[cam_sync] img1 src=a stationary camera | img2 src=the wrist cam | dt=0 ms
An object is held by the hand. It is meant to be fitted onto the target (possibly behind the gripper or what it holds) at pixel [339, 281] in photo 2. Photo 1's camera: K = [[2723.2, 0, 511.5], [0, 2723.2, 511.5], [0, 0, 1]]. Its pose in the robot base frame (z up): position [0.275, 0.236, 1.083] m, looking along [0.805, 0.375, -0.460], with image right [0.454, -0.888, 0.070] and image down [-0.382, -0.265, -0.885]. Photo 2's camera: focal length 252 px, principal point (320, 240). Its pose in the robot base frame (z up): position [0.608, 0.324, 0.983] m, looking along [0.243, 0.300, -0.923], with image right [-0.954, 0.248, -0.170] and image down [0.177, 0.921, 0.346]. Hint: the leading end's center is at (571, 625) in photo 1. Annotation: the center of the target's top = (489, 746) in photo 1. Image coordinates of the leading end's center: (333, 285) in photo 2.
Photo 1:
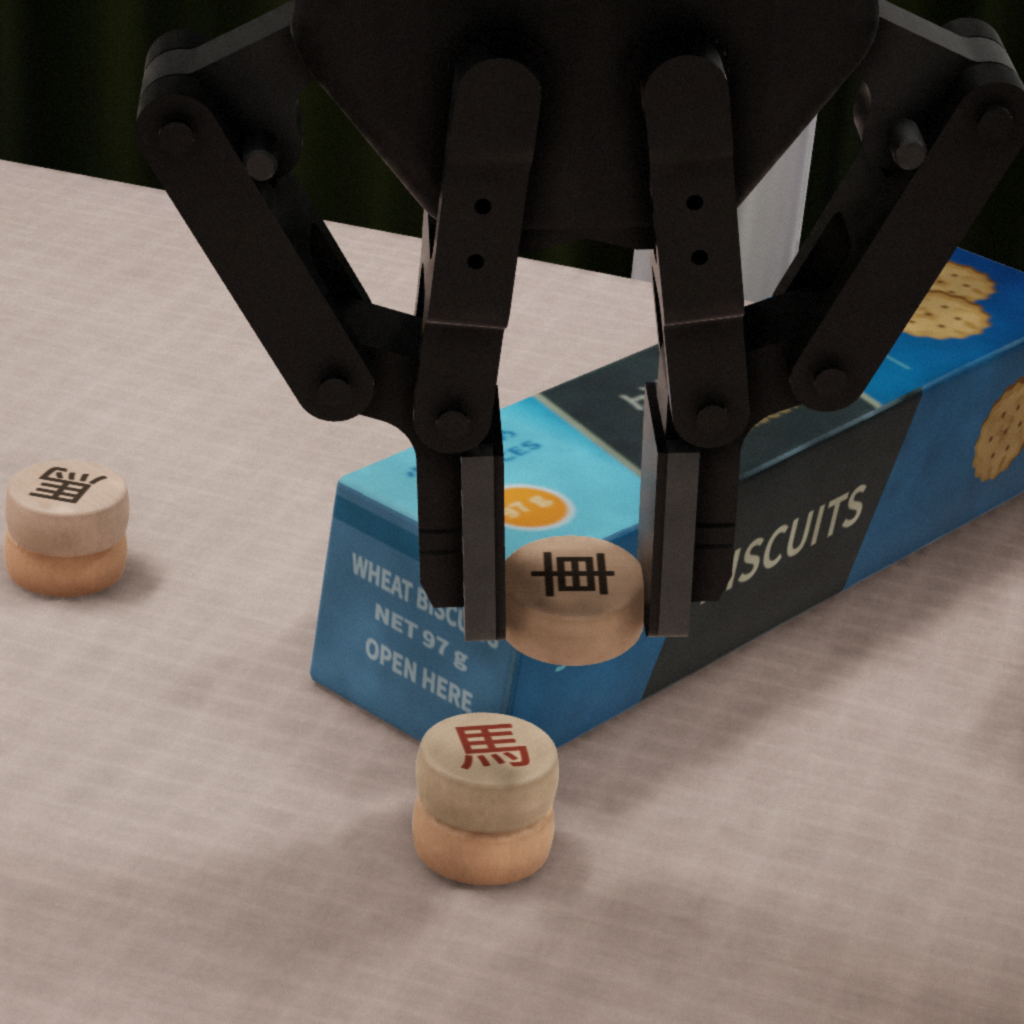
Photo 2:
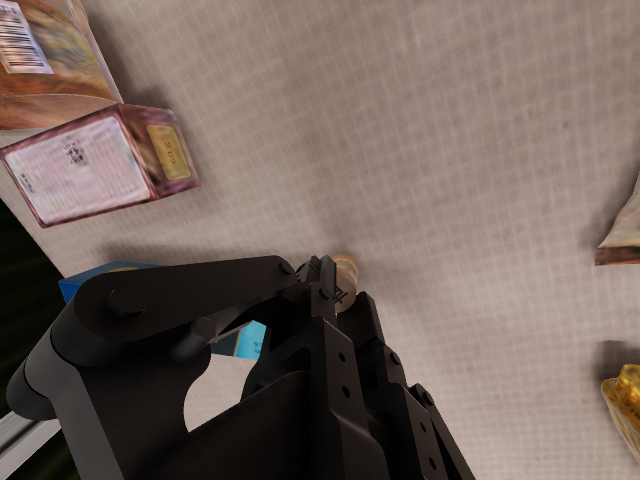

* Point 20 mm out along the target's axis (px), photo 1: (496, 648)
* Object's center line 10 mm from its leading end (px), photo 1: (572, 576)
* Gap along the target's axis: 31 mm
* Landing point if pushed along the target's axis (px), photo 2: (339, 262)
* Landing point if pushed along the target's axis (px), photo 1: (556, 780)
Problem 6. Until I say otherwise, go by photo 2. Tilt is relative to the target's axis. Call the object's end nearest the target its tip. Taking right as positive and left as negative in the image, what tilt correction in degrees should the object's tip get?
6°
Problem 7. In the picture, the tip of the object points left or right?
left
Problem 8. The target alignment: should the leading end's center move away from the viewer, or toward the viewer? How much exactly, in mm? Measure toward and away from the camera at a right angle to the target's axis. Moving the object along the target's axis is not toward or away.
15 mm away
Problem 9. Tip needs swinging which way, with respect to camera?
Toward the camera.
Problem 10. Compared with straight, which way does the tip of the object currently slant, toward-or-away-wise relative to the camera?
Away from the camera
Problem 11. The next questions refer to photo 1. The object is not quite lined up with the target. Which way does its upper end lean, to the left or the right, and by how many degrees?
To the left, 3°
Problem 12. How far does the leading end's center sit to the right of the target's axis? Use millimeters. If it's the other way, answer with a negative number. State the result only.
+12
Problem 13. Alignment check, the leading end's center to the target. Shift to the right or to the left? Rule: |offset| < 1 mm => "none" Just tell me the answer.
Left
